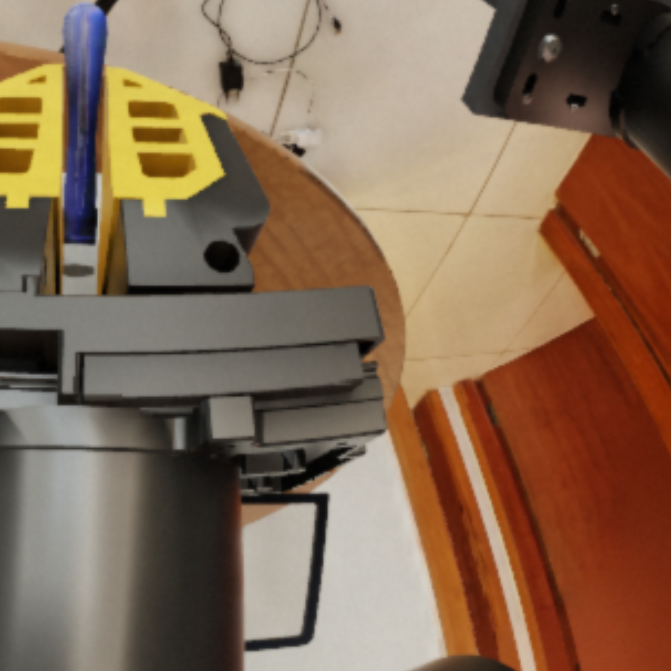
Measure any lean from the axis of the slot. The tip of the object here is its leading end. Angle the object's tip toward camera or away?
toward
